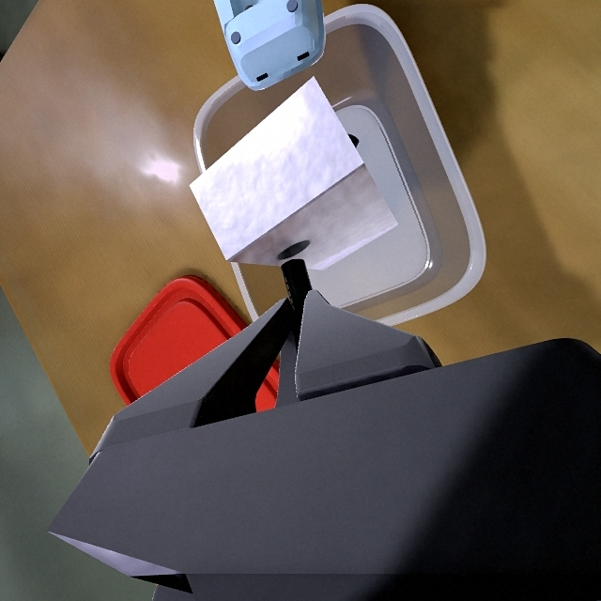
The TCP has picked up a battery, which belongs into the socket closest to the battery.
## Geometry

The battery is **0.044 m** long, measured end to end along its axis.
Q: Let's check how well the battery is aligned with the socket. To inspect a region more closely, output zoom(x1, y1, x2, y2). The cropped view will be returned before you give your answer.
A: zoom(240, 230, 340, 330)
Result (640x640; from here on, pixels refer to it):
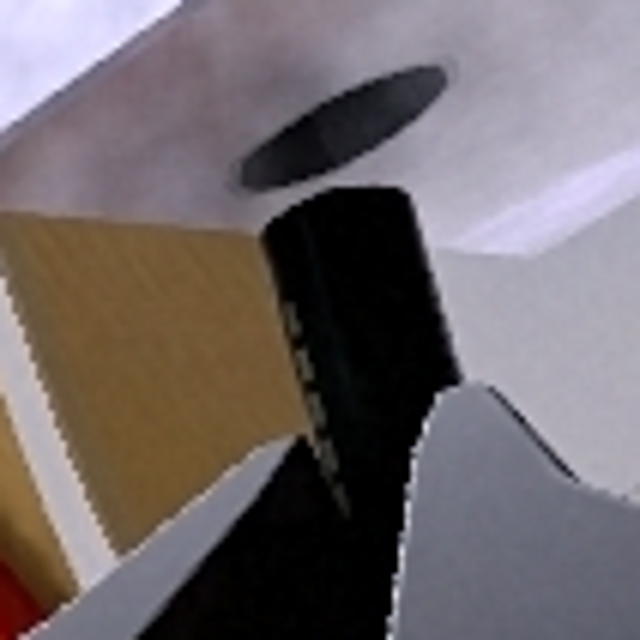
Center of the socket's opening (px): (341,132)
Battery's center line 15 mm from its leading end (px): (391,415)
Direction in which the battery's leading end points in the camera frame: [-0.26, -0.94, 0.21]
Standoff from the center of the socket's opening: 3 mm
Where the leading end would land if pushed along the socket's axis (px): (306,152)
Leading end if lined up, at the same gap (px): (364,176)
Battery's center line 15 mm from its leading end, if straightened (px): (436,401)
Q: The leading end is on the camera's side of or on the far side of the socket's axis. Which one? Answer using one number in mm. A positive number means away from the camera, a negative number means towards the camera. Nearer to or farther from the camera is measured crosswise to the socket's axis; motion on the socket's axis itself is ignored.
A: 0
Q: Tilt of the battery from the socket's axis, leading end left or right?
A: Right
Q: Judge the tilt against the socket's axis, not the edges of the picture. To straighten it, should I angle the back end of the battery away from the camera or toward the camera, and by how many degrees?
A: Away from the camera, 5.5 degrees
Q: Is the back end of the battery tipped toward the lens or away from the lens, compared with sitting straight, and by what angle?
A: Toward the lens, 5.5°
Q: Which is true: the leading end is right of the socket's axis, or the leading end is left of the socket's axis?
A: Left
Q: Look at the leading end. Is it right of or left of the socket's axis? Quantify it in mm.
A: Left, 3 mm
